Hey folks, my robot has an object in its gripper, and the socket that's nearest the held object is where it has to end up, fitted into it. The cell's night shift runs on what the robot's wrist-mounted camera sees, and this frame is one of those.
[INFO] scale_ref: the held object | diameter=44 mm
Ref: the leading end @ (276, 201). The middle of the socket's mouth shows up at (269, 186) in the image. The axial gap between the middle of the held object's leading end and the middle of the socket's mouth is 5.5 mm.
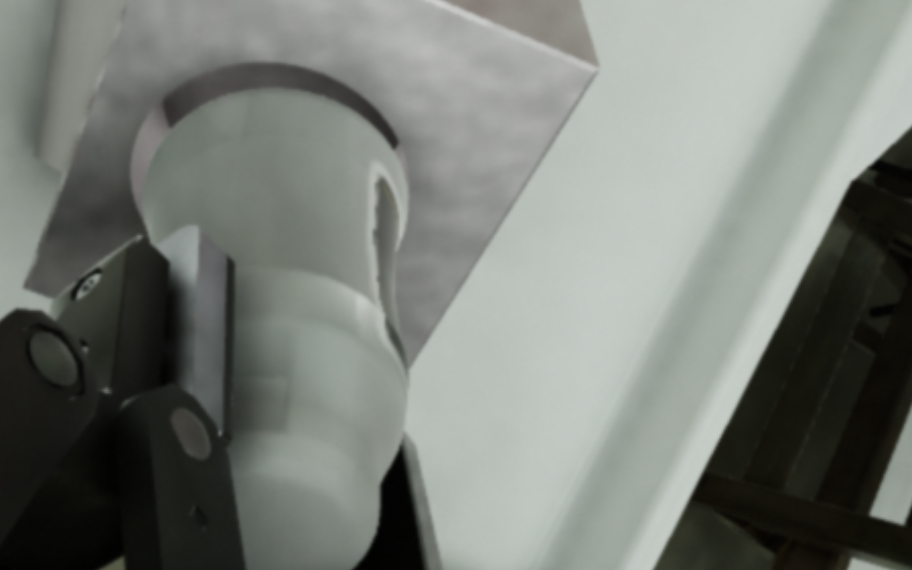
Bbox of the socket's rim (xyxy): [130, 62, 409, 296]
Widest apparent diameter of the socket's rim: 280 px
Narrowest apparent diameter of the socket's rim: 232 px
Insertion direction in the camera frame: [0.05, -0.55, 0.83]
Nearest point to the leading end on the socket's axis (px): (266, 204)
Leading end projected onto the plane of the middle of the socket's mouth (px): (279, 183)
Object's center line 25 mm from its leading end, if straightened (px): (260, 294)

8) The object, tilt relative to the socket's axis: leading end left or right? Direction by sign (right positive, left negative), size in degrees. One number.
-4

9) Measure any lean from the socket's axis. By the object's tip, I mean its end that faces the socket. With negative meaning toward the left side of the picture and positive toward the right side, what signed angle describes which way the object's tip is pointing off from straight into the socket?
-4°

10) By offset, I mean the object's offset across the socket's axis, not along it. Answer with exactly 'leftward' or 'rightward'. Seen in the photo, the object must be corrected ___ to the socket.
leftward
